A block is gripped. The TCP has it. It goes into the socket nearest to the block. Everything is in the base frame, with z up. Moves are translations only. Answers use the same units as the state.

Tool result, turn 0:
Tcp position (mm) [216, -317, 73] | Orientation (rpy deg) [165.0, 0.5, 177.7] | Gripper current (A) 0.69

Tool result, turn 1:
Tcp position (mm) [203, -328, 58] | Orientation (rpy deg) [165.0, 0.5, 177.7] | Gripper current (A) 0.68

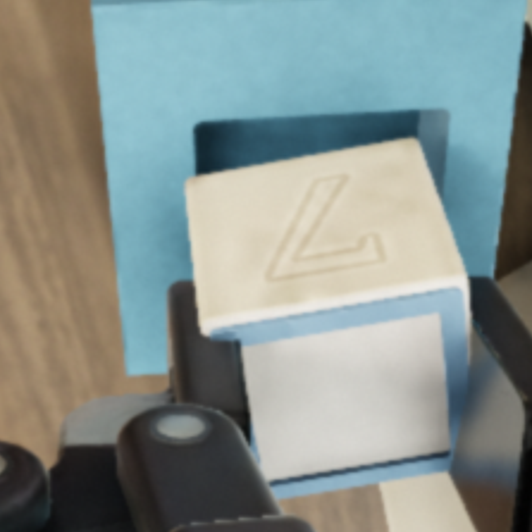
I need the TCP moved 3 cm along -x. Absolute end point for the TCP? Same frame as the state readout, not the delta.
[173, -328, 58]
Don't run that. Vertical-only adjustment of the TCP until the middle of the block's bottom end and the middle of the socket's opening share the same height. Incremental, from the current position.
[0, 0, -7]
